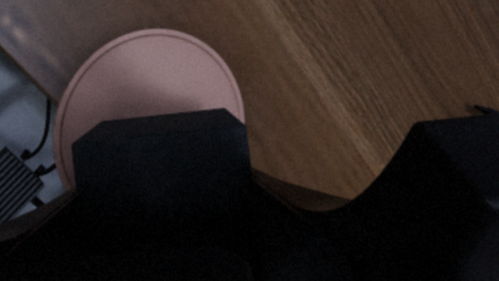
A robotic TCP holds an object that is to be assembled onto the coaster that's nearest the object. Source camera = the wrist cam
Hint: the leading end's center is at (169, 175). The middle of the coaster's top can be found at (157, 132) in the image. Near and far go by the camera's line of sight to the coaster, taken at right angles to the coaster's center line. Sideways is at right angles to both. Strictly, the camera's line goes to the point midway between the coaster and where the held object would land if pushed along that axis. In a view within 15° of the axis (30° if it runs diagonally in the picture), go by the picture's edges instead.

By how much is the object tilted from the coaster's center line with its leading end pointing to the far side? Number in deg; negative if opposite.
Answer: 25
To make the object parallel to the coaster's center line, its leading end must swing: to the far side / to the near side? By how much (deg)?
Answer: 25 deg to the near side
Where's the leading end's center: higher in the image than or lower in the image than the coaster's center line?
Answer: lower
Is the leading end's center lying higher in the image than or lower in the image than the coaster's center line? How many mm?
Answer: 13.7 mm lower
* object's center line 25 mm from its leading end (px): (168, 193)
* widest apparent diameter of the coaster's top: 198 px
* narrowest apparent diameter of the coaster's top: 175 px
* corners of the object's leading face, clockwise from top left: (100, 121), (225, 107), (239, 230), (113, 242)
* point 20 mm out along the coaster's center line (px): (177, 142)
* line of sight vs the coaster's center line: 27 deg
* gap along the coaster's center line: 16.0 mm
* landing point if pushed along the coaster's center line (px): (154, 165)
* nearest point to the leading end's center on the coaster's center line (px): (173, 140)
